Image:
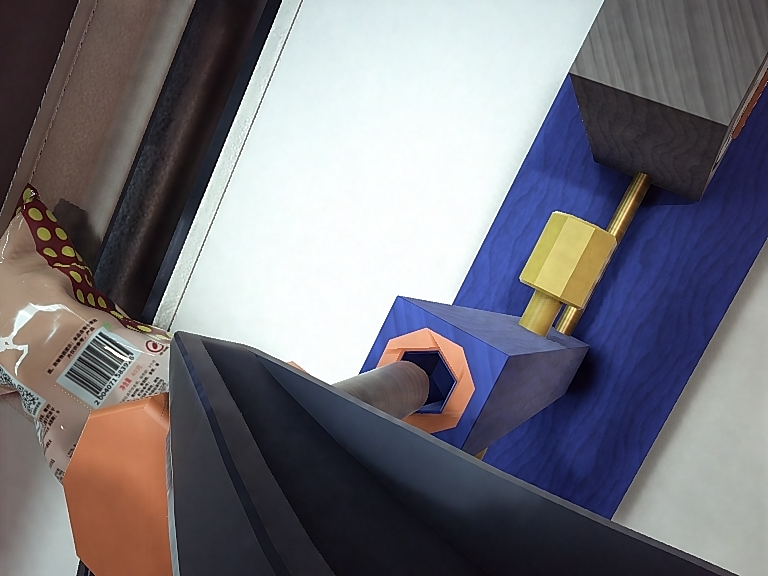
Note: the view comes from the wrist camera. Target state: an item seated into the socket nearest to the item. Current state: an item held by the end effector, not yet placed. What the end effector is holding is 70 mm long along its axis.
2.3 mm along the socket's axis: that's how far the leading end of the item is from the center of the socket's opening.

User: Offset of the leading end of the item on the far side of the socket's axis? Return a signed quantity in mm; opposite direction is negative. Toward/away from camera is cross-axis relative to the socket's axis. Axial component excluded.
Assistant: 0.8

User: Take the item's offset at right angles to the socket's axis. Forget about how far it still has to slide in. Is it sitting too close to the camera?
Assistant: No

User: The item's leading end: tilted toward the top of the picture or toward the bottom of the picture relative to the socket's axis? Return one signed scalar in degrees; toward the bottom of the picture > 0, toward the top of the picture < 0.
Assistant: -6

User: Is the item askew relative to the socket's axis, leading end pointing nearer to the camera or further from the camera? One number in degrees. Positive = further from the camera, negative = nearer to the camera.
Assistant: -4

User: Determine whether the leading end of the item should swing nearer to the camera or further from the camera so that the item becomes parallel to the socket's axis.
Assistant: further

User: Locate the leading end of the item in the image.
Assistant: [414, 382]

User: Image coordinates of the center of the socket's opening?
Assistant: [421, 381]

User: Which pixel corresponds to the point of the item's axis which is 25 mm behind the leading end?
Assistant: [354, 409]

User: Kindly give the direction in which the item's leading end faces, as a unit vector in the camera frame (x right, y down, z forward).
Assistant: [0.42, -0.03, 0.91]

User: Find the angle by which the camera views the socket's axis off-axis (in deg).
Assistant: 20

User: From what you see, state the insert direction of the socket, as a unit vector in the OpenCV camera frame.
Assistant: [0.38, 0.08, 0.92]

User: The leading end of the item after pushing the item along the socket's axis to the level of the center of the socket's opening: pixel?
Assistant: [417, 381]
